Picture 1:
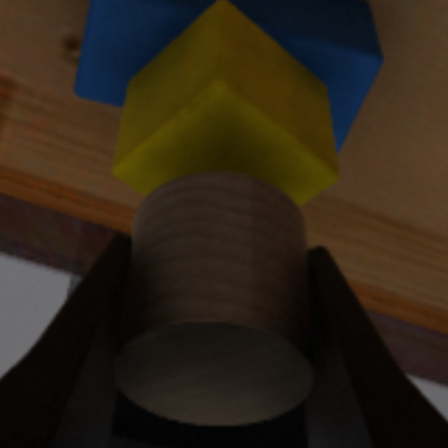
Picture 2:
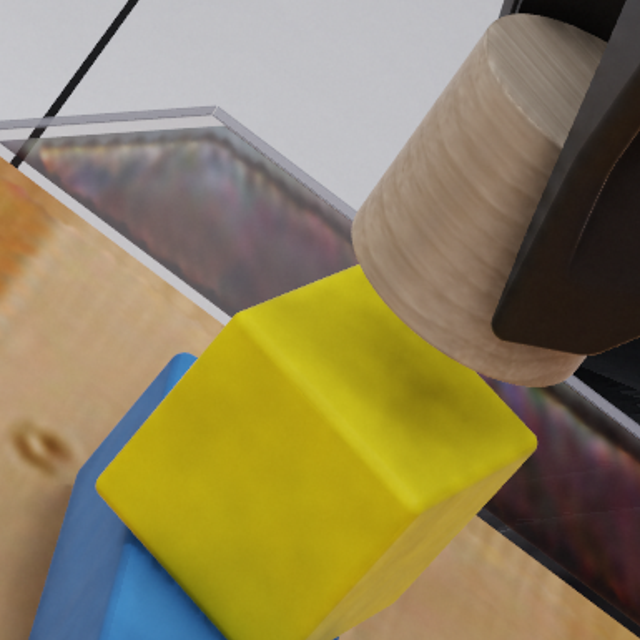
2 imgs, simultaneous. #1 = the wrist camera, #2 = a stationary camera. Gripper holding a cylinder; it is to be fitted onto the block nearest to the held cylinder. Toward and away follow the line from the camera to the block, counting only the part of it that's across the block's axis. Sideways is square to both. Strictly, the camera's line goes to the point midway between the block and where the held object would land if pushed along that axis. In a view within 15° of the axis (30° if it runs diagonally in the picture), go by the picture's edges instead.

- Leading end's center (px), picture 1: x=219, y=230
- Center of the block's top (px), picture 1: x=225, y=177
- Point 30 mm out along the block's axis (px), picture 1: x=222, y=302
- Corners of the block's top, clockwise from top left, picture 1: x=107, y=174, x=219, y=80, x=343, y=180, x=229, y=258
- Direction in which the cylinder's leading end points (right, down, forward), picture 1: [0.05, -0.69, 0.72]
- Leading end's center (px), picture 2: x=465, y=291
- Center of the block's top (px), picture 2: x=395, y=376
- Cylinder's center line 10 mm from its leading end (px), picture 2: x=512, y=228
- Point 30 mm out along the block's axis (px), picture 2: x=551, y=198
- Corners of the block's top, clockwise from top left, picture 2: x=235, y=308, x=371, y=254, x=547, y=441, x=421, y=510
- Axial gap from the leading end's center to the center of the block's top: 14.0 mm
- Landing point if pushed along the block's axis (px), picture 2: x=394, y=372
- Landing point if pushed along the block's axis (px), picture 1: x=221, y=177
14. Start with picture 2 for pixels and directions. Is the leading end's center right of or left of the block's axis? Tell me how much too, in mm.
0.4 mm left
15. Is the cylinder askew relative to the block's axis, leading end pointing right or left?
Right
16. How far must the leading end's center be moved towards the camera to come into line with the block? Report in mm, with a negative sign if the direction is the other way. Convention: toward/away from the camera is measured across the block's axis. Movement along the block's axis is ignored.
0.6
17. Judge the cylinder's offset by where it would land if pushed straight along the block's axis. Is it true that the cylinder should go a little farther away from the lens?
No
